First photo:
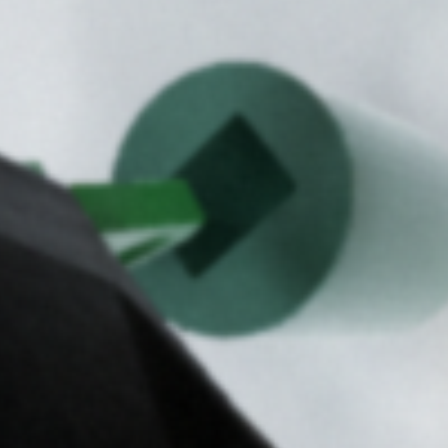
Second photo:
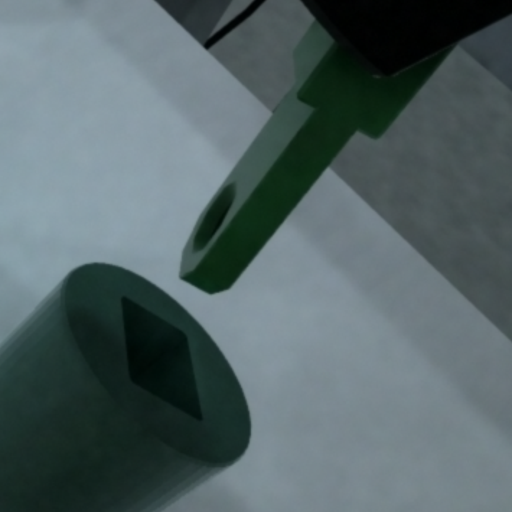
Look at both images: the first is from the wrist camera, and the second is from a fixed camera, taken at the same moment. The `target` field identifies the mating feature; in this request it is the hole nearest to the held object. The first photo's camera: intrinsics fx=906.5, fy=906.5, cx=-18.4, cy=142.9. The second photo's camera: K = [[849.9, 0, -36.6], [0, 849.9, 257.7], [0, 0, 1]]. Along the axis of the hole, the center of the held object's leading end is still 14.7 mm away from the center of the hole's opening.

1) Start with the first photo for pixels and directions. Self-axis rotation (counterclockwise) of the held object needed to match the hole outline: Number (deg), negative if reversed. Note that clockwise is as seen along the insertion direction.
13
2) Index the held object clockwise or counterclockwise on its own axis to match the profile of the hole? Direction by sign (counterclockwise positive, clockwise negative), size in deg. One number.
13
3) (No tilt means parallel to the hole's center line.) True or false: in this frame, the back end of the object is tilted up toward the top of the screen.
False
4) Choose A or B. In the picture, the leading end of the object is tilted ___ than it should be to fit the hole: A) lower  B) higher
B
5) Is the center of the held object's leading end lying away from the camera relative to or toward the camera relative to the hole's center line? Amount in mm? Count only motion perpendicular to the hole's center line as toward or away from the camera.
Toward, 1.4 mm
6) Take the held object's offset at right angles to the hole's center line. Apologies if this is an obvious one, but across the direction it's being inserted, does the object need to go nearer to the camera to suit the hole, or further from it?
further
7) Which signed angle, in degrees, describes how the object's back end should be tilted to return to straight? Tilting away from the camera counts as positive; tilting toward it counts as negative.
+9°
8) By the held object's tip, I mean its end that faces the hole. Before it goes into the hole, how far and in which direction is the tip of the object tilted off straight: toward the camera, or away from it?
9° away from the camera
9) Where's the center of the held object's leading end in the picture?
(157, 228)
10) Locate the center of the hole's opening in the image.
(216, 196)
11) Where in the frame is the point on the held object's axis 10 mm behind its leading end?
(120, 233)
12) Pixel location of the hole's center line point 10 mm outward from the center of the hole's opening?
(176, 188)
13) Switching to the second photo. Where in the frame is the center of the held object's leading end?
(196, 273)
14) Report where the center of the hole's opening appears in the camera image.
(160, 355)
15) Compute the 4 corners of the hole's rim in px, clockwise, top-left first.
(120, 293), (186, 333), (203, 423), (129, 381)
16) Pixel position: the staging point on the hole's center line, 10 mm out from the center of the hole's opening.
(202, 319)
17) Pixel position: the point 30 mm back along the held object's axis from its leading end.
(312, 119)
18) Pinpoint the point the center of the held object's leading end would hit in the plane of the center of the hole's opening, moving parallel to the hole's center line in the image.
(135, 327)
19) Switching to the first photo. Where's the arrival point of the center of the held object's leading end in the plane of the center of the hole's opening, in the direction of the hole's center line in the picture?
(217, 237)
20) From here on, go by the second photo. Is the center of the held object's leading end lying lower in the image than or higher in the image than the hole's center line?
Higher
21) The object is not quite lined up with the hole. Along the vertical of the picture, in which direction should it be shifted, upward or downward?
Downward
